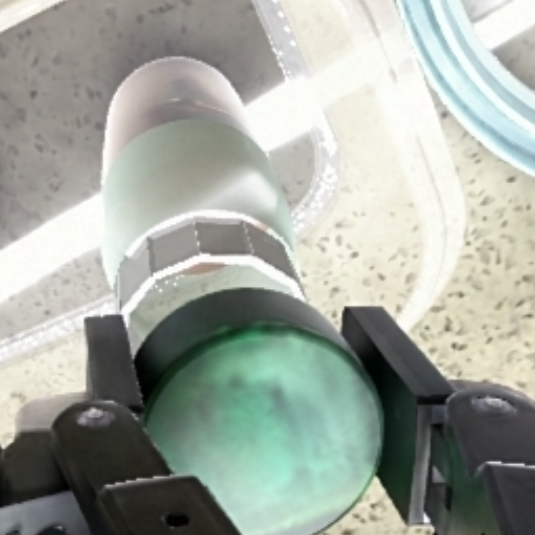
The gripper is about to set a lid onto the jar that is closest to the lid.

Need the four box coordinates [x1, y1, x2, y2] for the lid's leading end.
[125, 286, 354, 497]
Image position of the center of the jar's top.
(214, 338)
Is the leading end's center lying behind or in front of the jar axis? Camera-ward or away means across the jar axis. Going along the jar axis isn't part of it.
Behind
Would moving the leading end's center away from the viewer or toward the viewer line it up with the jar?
Toward
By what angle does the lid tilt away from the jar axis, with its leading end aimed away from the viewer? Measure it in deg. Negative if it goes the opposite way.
+11
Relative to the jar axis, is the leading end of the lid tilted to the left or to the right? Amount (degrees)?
Left, 5°
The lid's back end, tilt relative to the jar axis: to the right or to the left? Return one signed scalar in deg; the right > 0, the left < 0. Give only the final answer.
+5
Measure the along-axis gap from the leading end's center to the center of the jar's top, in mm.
8.2 mm
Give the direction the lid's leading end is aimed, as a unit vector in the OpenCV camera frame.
[-0.01, -0.29, 0.96]
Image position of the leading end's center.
(239, 395)
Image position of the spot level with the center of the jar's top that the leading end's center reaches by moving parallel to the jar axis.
(232, 367)
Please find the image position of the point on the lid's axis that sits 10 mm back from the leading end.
(250, 423)
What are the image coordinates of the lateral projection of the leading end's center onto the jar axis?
(220, 366)
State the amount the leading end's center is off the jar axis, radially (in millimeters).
7.6 mm
